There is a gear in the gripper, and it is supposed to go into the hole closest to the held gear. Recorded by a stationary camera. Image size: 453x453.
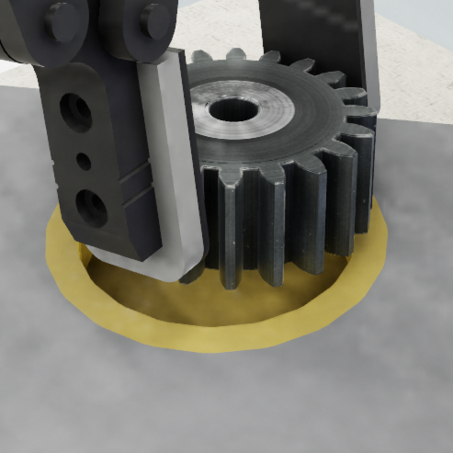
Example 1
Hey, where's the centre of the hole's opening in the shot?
(215, 227)
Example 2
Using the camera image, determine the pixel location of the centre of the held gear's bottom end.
(233, 204)
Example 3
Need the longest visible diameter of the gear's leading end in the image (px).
273
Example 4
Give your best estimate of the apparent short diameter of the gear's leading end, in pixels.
154
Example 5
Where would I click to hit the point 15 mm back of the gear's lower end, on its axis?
(233, 133)
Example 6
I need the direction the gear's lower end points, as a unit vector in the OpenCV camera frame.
[0.02, 0.92, 0.38]
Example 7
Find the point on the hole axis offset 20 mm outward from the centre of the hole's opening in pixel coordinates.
(212, 136)
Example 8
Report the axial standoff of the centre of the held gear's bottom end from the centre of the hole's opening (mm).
3
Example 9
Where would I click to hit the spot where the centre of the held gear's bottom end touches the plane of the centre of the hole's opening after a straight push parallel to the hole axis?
(234, 219)
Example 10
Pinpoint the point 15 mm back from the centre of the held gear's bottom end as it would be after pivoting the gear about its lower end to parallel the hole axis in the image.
(232, 136)
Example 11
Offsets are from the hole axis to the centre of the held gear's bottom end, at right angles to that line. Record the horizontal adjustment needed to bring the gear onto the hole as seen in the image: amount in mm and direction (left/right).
4 mm left
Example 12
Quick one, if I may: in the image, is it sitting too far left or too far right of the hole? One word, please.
right
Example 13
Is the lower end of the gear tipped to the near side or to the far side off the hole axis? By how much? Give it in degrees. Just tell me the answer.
4 deg to the near side
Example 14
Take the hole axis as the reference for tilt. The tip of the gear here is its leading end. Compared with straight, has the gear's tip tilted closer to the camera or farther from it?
Closer to the camera.
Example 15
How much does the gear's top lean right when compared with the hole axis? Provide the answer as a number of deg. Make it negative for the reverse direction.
1
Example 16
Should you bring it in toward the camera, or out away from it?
In toward the camera
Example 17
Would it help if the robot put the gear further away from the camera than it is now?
No
